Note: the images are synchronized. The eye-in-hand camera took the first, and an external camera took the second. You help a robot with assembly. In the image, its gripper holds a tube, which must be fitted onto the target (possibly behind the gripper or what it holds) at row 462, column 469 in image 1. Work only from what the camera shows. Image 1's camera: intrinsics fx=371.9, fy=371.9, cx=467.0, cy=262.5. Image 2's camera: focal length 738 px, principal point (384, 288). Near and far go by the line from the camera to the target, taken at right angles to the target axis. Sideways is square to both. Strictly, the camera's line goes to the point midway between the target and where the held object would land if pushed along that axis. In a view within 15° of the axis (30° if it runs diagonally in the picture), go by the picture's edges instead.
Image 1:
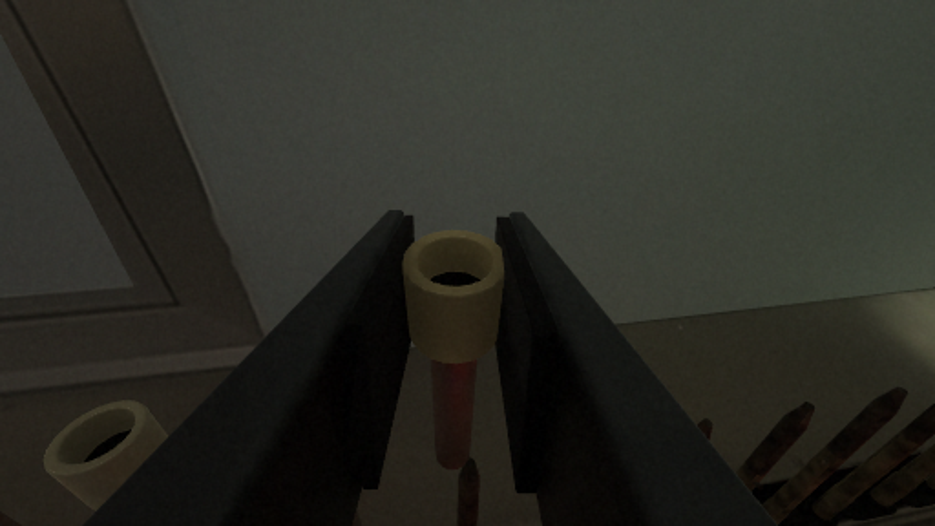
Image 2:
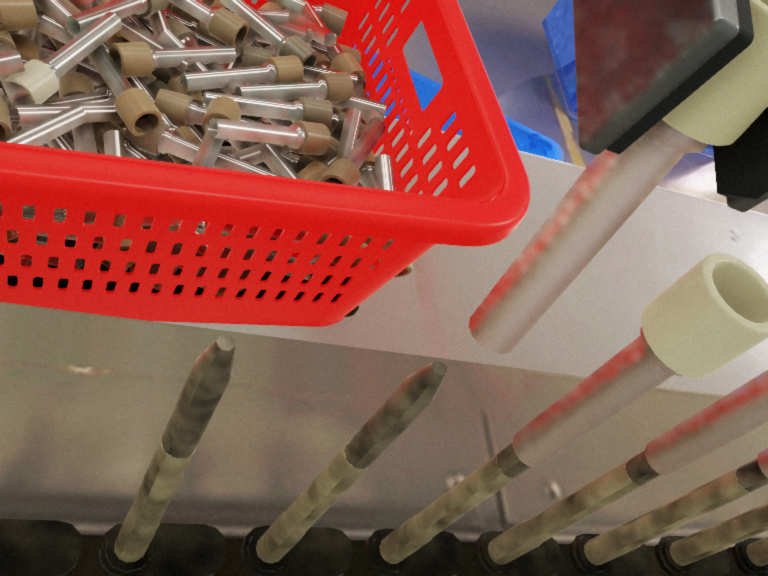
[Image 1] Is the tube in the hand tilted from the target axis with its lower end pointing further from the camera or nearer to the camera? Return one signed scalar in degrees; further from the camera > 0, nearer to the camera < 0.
5
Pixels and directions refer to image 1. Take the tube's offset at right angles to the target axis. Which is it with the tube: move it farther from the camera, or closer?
Move it farther from the camera, 4 mm.
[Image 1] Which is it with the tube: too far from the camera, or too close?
Too close to the camera, 4 mm.
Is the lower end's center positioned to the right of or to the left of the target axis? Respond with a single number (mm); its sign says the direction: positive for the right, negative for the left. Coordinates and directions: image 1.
-6
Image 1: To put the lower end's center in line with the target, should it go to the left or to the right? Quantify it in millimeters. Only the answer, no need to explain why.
6 mm right
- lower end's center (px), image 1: (452, 451)
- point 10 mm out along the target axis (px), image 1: (470, 448)
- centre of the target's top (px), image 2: (439, 368)
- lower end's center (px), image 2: (492, 332)
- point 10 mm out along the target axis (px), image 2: (459, 347)
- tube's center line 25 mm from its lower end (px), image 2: (551, 261)
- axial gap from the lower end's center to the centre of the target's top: 14 mm
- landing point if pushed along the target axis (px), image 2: (463, 361)
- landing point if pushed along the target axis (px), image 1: (452, 472)
